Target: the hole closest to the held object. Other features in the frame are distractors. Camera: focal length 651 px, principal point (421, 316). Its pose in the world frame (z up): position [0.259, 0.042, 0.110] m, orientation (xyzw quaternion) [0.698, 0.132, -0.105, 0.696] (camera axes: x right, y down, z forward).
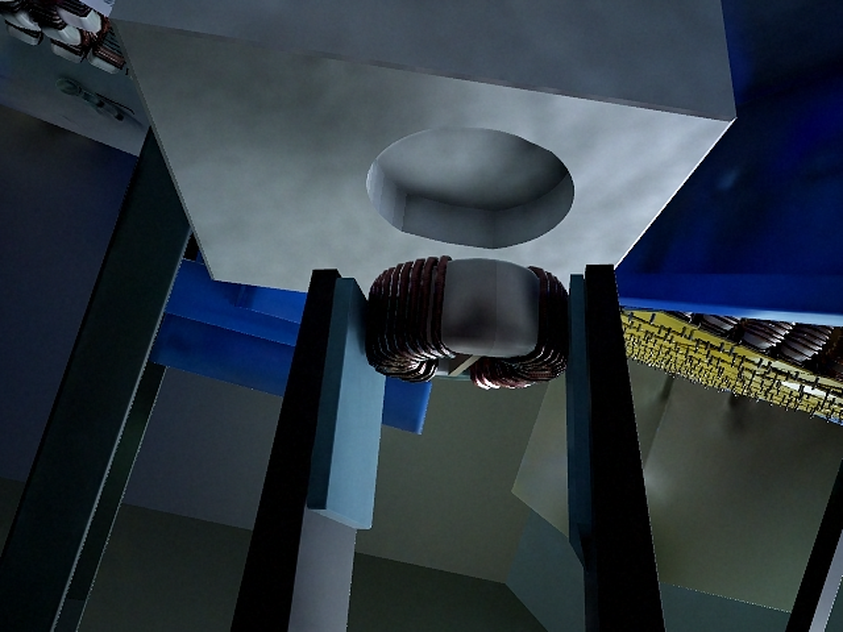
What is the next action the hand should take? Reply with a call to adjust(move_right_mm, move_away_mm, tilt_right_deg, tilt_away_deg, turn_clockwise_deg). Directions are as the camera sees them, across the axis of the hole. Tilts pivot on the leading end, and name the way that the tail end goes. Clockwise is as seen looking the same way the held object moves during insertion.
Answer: adjust(-1.2, 0.4, -2, -8, 0)
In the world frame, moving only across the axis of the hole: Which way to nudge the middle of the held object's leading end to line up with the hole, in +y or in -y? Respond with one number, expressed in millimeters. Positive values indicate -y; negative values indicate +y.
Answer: 0.5
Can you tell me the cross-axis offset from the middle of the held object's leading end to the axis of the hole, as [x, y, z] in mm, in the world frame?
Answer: [-1.1, -0.5, 0.5]
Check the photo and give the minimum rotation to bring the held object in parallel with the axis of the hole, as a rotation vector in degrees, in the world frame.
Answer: [-7, -3, 3]
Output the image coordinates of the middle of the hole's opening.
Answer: (468, 196)
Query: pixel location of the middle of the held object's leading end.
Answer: (468, 284)
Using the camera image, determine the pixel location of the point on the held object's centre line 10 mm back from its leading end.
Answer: (466, 336)
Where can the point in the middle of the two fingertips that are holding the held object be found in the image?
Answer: (466, 309)
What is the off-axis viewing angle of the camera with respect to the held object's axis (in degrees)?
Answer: 70
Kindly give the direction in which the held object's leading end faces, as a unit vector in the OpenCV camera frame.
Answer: [0.05, -0.96, 0.29]
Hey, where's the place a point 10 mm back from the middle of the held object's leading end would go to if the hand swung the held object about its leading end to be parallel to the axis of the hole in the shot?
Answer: (464, 333)
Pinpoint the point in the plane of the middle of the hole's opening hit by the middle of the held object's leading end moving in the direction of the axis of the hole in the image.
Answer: (475, 195)
